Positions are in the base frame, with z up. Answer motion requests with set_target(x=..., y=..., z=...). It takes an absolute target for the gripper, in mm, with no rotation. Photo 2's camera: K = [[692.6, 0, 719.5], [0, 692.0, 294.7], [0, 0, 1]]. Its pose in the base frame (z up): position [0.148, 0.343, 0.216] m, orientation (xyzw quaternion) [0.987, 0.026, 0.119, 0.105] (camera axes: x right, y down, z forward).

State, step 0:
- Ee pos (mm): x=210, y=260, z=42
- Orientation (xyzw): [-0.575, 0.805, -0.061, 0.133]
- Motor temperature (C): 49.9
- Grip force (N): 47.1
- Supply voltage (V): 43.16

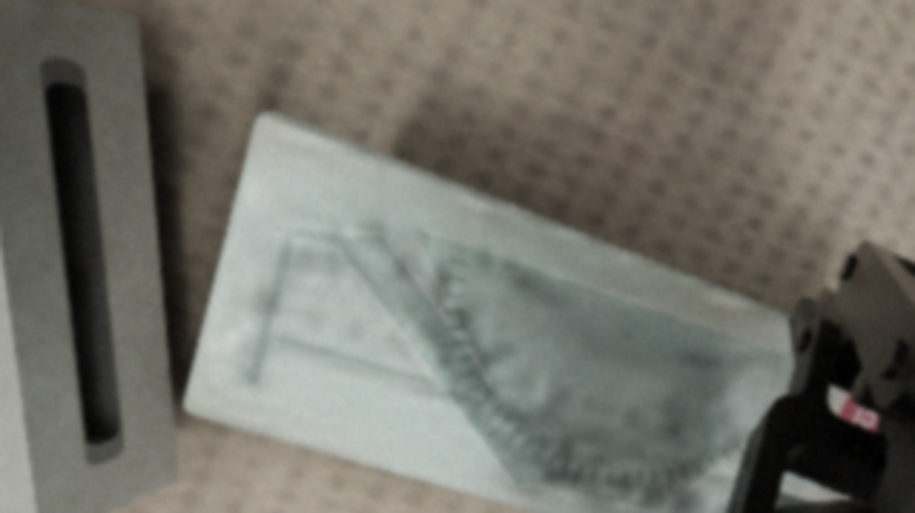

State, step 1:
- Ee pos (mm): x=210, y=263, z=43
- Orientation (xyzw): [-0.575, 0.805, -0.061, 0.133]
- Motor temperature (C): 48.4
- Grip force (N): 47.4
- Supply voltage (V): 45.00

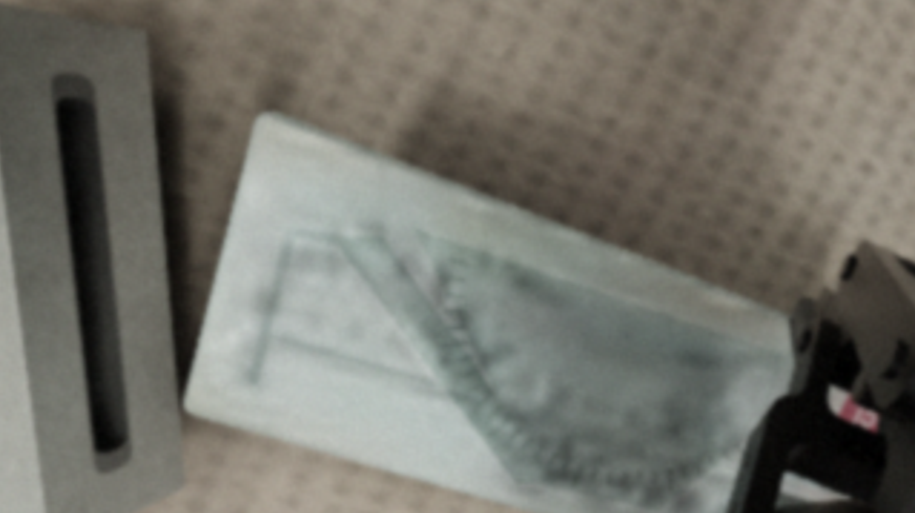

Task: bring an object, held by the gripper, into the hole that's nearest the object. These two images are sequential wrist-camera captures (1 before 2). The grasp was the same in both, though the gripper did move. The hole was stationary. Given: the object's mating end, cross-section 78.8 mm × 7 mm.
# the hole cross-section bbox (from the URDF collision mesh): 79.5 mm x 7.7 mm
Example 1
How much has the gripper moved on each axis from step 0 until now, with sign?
x=0, y=3, z=1
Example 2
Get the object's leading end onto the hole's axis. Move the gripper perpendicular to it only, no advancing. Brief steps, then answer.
Now at x=210, y=263, z=43
Move by x=-5, y=-4, z=12
x: 210 - 5 = 205
y: 263 - 4 = 259
z: 43 + 12 = 55
Answer: set_target(x=205, y=259, z=55)
